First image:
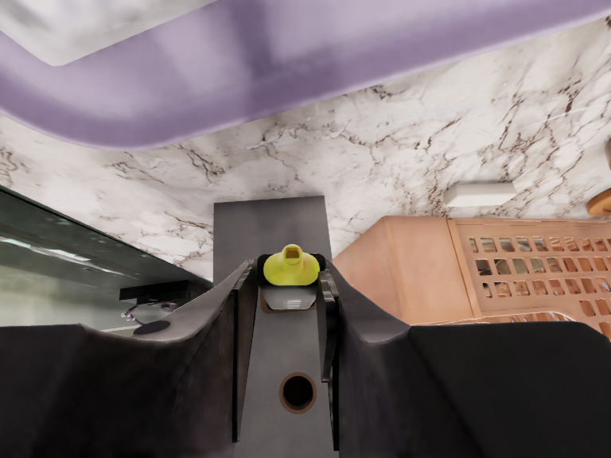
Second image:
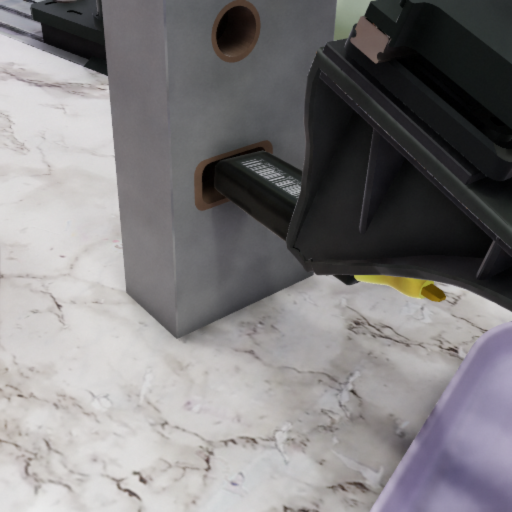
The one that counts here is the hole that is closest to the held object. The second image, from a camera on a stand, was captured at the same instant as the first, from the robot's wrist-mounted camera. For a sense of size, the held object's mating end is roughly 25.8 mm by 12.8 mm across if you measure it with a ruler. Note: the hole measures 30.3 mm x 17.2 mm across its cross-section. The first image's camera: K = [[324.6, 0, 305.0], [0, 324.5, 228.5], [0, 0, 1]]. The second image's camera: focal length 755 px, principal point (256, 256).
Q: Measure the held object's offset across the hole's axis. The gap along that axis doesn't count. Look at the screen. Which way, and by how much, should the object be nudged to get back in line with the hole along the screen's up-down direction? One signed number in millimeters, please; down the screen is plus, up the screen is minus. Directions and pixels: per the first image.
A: -3 mm
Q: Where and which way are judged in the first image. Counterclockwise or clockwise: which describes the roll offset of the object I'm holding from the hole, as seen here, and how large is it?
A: Clockwise, 4°.
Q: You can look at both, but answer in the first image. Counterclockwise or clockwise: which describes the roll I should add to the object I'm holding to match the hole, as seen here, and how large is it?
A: Counterclockwise, 4°.
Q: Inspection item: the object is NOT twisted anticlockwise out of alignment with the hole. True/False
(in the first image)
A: True
